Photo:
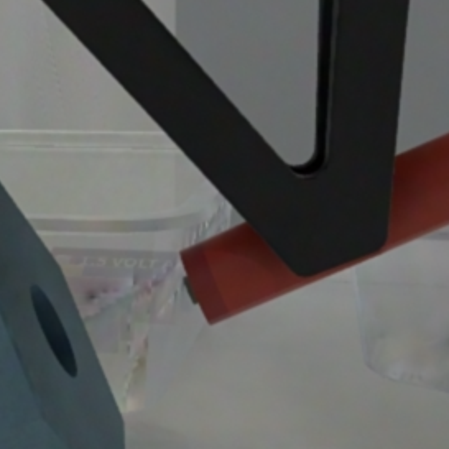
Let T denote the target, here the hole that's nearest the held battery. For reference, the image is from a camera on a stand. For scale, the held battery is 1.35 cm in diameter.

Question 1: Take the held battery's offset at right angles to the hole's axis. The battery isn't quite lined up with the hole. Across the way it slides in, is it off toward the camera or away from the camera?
away

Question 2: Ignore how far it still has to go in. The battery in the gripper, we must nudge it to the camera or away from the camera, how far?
To the camera, 3.6 mm.

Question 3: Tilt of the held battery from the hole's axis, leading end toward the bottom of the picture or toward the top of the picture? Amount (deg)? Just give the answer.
1.2 degrees up

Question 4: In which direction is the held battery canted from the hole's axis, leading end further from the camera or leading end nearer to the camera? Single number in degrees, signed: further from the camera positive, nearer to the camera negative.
-0.6

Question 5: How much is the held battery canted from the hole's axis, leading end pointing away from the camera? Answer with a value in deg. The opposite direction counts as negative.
-0.6
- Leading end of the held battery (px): (188, 291)
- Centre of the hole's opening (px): (54, 330)
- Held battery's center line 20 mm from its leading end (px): (302, 242)
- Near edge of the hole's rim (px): (44, 334)
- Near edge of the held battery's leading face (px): (185, 292)
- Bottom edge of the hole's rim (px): (75, 377)
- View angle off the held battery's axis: 85.4 degrees

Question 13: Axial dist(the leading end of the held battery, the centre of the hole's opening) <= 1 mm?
No
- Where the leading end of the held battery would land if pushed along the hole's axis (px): (66, 346)
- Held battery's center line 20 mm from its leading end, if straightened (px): (301, 239)
